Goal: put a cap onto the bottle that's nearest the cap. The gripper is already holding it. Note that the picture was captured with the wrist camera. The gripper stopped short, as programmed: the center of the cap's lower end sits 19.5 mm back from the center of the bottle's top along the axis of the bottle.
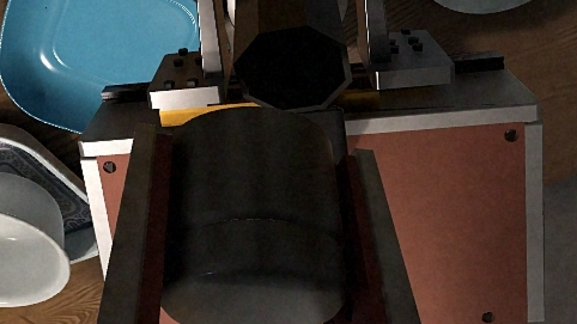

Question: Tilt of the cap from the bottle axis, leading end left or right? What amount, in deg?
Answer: 1 deg left
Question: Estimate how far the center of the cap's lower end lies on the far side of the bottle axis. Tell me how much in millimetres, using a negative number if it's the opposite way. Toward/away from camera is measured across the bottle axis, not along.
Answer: 2
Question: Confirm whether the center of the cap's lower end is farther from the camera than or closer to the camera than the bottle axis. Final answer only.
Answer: farther
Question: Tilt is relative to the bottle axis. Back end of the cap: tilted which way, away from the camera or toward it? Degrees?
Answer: Away from the camera, 10°
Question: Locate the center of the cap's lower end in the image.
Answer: (248, 153)
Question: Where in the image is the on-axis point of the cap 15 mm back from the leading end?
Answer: (250, 232)
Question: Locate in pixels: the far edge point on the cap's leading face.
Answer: (252, 193)
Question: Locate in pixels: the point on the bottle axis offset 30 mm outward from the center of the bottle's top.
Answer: (304, 191)
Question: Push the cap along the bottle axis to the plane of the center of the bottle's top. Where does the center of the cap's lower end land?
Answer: (248, 82)
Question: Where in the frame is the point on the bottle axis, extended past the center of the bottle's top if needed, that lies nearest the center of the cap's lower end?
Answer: (299, 143)
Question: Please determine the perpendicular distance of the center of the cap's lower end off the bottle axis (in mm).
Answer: 10
